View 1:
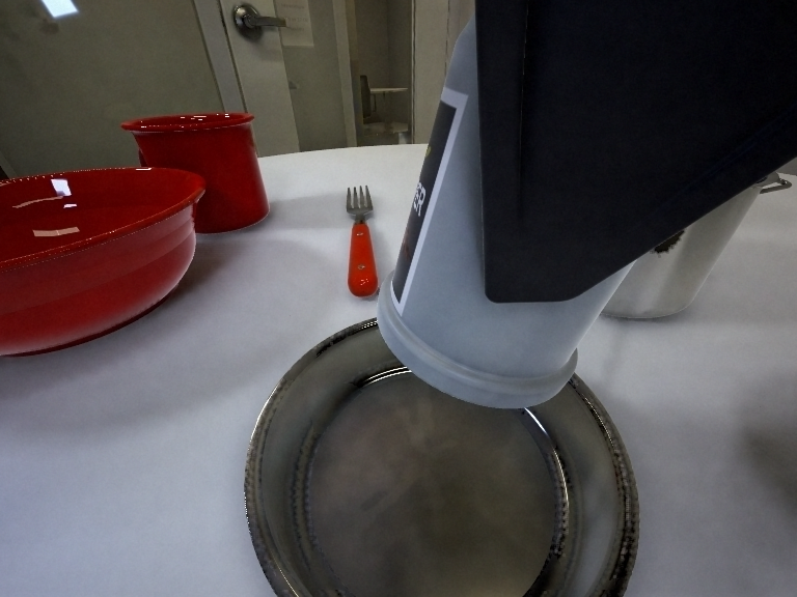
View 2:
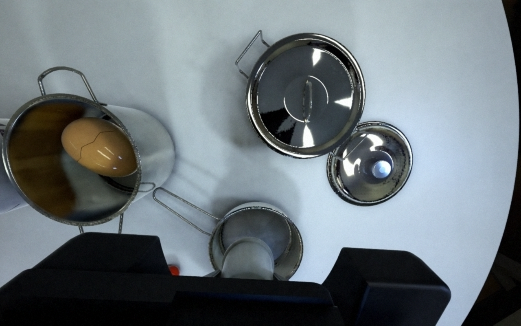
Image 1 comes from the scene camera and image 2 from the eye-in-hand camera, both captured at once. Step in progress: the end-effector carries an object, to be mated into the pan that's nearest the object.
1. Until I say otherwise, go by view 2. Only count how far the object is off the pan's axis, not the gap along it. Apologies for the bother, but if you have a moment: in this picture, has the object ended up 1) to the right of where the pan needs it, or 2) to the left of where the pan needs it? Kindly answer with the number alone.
2
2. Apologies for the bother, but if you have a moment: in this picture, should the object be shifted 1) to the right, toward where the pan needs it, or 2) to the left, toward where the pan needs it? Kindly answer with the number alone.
1
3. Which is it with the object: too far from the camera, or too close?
Too close to the camera, 7.6 mm.
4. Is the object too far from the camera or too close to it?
Too close to the camera, by 7.6 mm.
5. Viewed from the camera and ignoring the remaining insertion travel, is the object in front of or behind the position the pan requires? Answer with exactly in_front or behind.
in_front
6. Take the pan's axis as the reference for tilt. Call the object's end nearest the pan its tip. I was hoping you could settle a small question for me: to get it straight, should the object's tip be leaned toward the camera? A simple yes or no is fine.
Yes
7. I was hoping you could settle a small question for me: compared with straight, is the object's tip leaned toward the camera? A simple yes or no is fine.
No
